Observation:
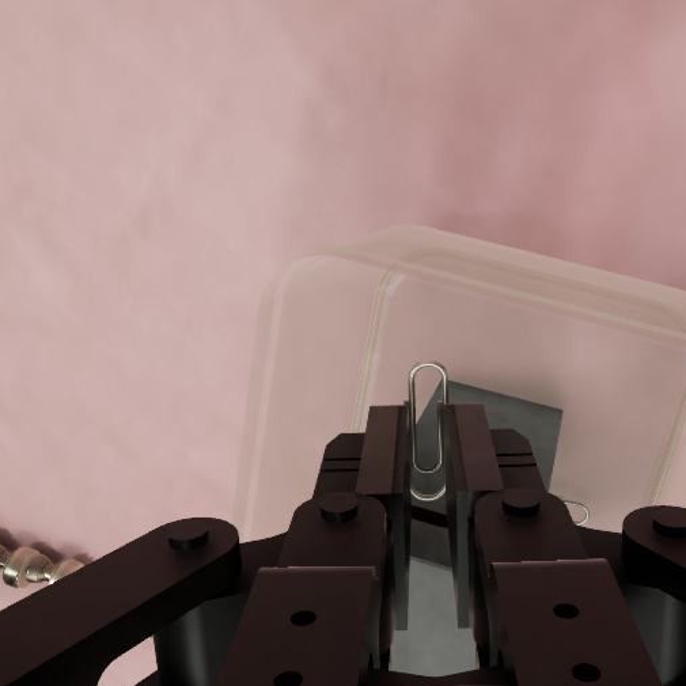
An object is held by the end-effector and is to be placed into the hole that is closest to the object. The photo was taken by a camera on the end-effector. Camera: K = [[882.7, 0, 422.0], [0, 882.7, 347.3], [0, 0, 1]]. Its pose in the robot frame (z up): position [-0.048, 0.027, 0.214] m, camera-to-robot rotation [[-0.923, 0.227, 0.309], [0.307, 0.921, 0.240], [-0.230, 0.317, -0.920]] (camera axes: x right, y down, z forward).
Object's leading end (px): (428, 500)
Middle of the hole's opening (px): (421, 514)
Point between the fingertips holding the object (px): (427, 471)
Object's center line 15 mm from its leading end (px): (426, 429)
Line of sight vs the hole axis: 58°
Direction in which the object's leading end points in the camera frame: [0.02, 0.92, 0.39]
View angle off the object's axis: 57°
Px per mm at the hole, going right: 5.2
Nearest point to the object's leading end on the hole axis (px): (427, 486)
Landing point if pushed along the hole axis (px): (422, 529)
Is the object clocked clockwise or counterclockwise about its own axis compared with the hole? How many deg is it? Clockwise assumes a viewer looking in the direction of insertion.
16° counterclockwise
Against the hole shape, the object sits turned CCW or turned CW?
CCW
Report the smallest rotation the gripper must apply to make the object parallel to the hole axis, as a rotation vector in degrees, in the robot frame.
[4, -2, -11]
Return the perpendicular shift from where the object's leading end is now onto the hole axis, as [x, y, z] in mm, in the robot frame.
[1.1, -0.6, -5.1]
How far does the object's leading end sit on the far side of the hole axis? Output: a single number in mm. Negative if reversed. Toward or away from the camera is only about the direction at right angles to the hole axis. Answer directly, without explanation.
-5.2
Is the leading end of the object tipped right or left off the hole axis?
Right
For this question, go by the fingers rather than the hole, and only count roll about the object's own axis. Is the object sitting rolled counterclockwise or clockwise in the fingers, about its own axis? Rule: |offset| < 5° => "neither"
neither
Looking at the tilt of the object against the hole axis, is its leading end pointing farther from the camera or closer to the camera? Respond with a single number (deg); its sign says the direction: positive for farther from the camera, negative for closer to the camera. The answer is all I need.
3
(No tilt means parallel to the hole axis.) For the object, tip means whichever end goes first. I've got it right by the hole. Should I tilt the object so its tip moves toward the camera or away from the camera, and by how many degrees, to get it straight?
Tip toward the camera, 3°
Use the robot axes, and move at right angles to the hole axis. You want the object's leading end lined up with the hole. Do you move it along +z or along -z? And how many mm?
5.1 mm -z
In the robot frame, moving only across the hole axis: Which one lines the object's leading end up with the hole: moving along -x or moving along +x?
+x
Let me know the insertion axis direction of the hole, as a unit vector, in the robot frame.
[0.49, 0.87, 0.00]
